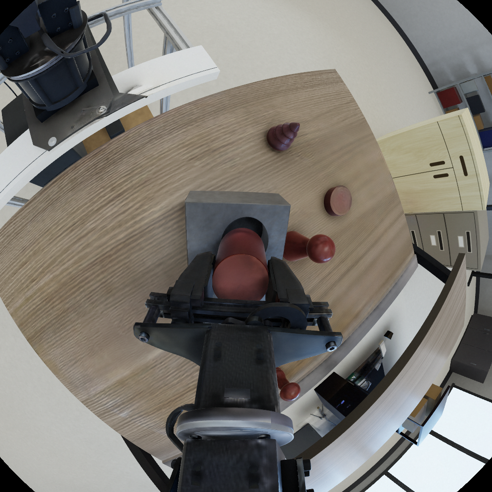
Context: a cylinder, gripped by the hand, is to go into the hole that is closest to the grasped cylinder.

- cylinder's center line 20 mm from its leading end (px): [241, 266]
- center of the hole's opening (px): [245, 243]

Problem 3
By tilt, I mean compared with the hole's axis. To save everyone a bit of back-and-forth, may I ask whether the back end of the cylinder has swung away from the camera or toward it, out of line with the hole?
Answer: Toward

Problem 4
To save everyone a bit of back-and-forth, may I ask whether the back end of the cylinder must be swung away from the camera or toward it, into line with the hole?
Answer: Away

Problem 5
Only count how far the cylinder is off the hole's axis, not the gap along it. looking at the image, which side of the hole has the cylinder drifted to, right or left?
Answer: left

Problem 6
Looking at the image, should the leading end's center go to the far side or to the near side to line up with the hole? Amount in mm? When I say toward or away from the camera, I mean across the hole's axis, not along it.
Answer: near side, 6 mm
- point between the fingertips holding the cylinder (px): [240, 268]
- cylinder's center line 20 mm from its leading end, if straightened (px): [244, 266]
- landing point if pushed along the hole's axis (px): [241, 251]
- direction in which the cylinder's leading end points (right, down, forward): [-0.02, -0.44, 0.90]

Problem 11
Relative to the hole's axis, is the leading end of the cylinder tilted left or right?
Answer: right

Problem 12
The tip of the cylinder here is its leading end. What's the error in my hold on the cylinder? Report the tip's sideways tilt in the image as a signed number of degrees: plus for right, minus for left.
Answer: 6°
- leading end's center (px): [241, 252]
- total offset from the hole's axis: 8 mm
